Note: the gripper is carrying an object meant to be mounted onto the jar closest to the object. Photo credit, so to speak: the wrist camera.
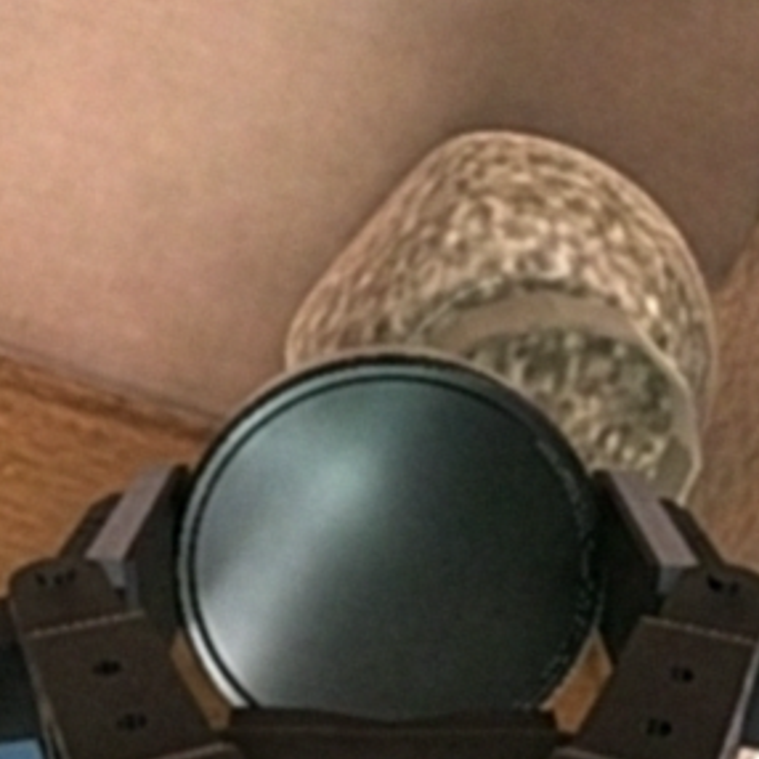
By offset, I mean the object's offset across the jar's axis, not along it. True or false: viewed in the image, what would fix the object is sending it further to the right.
True
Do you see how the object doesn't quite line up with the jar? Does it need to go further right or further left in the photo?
It needs to go further right.
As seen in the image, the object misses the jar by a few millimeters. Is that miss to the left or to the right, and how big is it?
To the left, 29.4 mm
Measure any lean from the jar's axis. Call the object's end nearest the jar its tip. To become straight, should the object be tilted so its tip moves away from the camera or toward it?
It should be tilted so its tip moves toward the camera.
